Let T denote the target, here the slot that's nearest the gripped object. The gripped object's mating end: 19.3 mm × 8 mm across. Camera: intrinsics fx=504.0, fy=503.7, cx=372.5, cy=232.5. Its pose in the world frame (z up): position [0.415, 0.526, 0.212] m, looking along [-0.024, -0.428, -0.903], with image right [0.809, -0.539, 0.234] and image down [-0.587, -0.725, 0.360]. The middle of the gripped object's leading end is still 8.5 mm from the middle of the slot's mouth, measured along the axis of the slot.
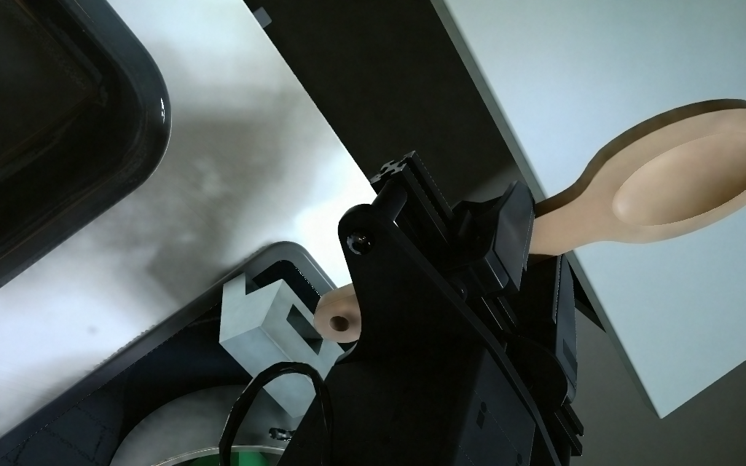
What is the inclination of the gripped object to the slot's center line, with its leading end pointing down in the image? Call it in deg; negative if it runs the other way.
1
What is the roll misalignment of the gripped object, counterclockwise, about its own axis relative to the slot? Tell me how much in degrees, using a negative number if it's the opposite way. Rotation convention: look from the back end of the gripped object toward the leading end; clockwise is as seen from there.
0
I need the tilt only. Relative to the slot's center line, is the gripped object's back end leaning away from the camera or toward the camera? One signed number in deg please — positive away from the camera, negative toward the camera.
0
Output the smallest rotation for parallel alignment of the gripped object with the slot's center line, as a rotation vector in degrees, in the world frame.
[0, -1, 0]
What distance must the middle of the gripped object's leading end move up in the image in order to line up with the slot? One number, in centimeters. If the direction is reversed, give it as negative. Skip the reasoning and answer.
0.05
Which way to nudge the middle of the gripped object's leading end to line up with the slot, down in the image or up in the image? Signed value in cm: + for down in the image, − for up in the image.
-0.05
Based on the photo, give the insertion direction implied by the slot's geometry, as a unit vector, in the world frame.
[-0.91, 0.00, -0.41]
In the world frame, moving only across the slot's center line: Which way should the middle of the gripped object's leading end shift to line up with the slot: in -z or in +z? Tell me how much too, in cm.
-z, 0.18 cm
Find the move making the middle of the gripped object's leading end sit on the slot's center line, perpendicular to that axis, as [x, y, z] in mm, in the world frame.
[0.8, -0.8, -1.8]
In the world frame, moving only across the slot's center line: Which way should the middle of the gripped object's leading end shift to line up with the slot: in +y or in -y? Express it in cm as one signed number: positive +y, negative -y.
-0.08
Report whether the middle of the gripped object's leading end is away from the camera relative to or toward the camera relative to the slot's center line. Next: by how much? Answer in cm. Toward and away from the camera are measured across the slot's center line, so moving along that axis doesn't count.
Toward, 0.21 cm
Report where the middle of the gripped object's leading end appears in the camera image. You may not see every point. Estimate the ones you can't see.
(320, 325)
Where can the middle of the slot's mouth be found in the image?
(305, 329)
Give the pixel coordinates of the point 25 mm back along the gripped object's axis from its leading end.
(376, 302)
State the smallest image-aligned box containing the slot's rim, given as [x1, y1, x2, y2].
[286, 303, 323, 355]
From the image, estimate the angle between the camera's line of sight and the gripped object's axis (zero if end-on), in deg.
58 deg
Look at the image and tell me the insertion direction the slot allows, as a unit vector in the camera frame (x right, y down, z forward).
[-0.83, 0.39, 0.40]
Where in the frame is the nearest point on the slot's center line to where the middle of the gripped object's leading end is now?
(322, 322)
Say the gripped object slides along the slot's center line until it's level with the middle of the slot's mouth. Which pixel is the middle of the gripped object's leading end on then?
(303, 332)
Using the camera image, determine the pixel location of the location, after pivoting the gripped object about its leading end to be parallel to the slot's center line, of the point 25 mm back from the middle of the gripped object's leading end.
(376, 303)
